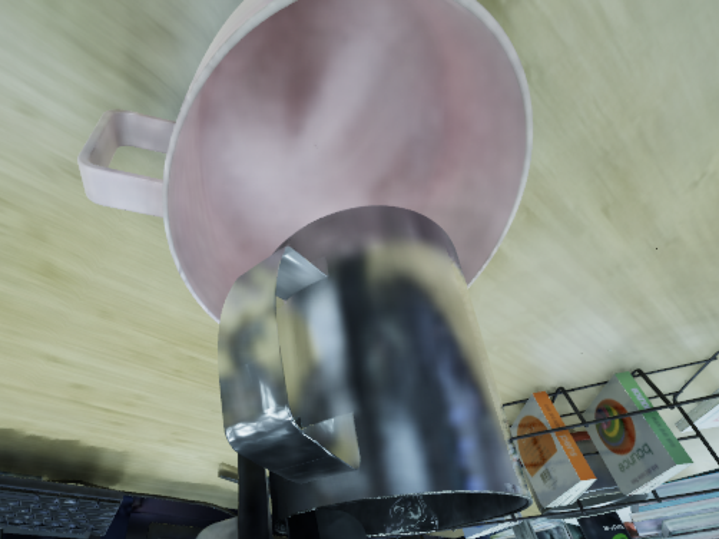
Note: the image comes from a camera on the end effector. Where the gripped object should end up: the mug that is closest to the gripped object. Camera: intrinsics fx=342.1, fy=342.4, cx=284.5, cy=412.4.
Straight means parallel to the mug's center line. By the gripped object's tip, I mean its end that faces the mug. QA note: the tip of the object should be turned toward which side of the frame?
Left
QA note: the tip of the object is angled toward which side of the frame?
Right
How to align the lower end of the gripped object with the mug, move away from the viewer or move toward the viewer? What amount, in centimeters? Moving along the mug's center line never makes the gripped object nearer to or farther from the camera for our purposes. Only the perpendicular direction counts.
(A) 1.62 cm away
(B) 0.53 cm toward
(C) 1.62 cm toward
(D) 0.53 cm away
C
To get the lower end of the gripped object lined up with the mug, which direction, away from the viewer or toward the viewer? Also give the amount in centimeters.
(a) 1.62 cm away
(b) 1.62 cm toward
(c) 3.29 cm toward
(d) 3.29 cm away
b
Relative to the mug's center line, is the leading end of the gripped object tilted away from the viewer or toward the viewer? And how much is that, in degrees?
6° toward
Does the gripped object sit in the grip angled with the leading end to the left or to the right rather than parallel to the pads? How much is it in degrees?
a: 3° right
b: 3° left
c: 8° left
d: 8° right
a
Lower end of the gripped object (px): (351, 298)
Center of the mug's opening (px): (339, 243)
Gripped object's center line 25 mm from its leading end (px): (360, 349)
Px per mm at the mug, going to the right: 2.8
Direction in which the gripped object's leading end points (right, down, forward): [-0.05, -0.89, 0.45]
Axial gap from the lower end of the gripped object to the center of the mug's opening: 1.17 cm
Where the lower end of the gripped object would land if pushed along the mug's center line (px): (346, 279)
